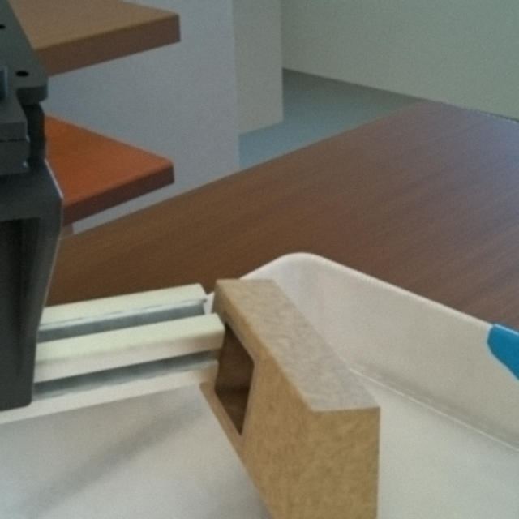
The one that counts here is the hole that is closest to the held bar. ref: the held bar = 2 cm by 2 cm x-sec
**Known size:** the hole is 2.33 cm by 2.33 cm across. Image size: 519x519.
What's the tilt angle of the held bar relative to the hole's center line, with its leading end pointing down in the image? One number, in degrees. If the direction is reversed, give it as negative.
-7
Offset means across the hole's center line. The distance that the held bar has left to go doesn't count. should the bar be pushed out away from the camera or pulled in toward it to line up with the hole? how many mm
pulled in toward the camera, 8.8 mm
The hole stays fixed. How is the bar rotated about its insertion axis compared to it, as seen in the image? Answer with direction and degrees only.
clockwise 13 degrees
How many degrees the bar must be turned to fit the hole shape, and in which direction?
13° counterclockwise
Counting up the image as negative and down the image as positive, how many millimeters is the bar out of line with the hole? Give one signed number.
-12.9 mm
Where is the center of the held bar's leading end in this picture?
[207, 331]
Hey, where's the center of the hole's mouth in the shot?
[233, 377]
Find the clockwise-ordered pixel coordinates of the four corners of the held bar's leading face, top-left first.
[198, 281], [225, 329], [215, 381], [190, 333]
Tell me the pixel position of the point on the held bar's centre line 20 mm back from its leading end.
[139, 344]
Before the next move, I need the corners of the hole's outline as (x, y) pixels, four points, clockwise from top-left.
[225, 319], [255, 362], [241, 438], [213, 390]
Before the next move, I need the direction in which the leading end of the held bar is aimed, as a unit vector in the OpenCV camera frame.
[0.90, -0.14, 0.41]
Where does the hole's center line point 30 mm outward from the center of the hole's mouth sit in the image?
[125, 384]
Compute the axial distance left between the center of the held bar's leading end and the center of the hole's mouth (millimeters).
3.7
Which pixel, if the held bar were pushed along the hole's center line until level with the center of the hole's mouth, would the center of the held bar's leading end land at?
[219, 331]
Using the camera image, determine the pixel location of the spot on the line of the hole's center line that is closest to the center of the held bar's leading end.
[220, 378]
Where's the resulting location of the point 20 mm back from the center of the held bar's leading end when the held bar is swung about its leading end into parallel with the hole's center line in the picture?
[138, 334]
